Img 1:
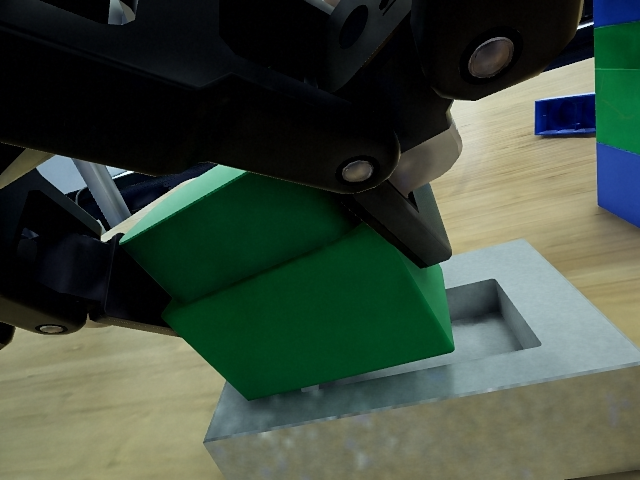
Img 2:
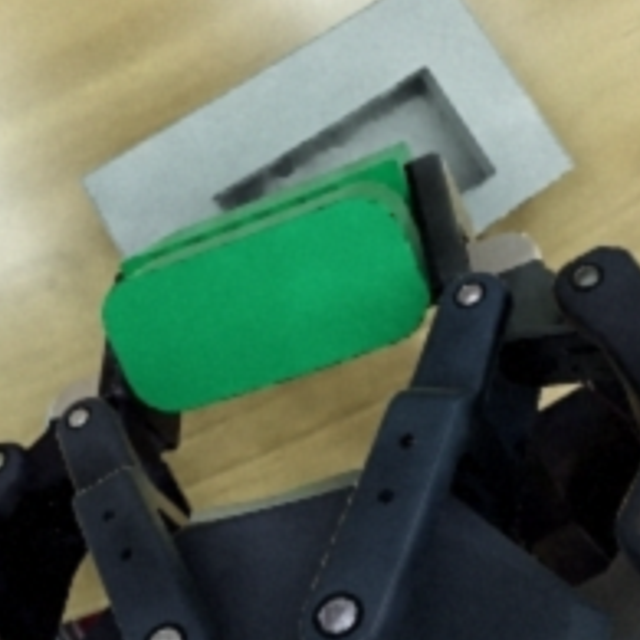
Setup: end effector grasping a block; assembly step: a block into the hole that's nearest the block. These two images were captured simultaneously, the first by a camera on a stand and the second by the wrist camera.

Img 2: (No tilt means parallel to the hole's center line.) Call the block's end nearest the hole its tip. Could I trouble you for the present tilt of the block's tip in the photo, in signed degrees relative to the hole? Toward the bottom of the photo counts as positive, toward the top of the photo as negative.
-11°

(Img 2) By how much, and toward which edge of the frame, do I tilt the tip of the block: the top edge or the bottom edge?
11° toward the bottom edge

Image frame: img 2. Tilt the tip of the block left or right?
Left

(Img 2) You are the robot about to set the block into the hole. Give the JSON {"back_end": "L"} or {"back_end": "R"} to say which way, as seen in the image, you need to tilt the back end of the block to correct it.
{"back_end": "R"}

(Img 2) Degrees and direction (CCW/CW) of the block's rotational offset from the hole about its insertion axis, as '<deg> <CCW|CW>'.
10 CW

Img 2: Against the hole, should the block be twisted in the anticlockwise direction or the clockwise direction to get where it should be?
anticlockwise

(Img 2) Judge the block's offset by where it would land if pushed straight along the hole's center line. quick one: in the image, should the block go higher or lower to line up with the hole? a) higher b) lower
a

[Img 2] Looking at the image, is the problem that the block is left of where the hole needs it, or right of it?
It's left of it.

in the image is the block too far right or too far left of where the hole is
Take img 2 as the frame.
too far left

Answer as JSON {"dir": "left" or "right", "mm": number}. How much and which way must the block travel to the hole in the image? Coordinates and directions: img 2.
{"dir": "right", "mm": 11}
